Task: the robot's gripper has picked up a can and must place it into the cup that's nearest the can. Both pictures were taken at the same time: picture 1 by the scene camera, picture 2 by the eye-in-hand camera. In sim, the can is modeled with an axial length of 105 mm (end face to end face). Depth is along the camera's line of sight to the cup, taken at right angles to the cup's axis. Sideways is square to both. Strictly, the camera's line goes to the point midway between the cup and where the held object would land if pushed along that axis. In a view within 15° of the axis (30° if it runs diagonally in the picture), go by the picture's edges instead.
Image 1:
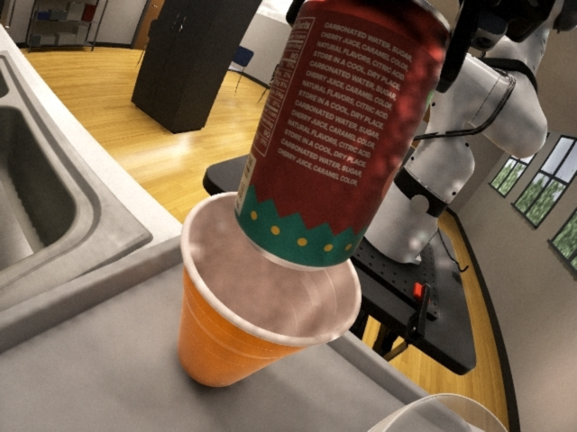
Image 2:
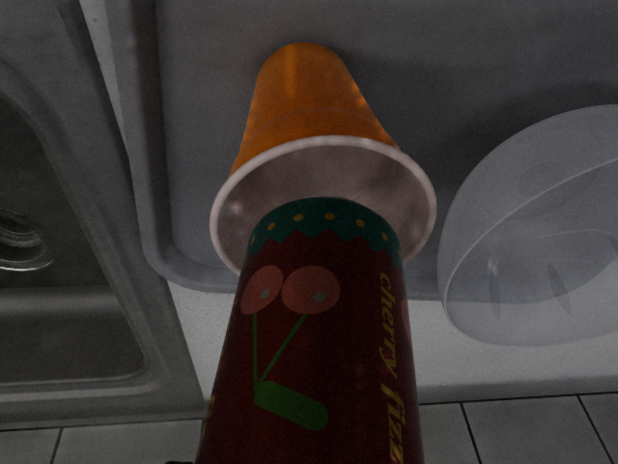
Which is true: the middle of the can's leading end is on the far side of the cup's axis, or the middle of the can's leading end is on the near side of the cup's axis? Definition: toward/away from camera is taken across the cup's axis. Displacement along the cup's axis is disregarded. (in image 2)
near side
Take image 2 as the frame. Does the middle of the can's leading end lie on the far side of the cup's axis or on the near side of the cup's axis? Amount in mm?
near side, 5 mm
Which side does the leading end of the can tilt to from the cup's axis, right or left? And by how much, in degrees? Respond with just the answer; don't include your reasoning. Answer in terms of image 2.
right, 9°
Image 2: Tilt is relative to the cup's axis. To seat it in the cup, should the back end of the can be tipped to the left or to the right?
right
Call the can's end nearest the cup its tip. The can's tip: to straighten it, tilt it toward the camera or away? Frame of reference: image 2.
Toward, by 3°.
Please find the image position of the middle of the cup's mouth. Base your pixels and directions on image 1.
[281, 253]
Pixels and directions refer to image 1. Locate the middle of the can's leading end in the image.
[290, 237]
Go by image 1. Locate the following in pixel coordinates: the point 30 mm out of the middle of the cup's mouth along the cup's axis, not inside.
[313, 203]
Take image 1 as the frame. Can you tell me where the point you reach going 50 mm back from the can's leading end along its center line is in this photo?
[333, 134]
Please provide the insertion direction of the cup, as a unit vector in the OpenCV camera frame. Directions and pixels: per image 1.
[-0.45, 0.74, 0.50]
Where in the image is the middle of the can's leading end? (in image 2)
[325, 239]
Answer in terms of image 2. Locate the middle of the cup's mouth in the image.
[324, 233]
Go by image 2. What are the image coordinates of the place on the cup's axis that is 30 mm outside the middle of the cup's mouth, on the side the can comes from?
[333, 294]
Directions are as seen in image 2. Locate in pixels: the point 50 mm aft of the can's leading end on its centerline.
[317, 358]
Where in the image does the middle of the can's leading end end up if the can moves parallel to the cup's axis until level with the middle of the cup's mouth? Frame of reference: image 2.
[323, 225]
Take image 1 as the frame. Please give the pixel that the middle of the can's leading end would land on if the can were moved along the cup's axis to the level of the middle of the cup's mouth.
[283, 247]
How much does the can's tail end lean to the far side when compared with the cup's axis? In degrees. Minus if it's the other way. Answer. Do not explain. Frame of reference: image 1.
2
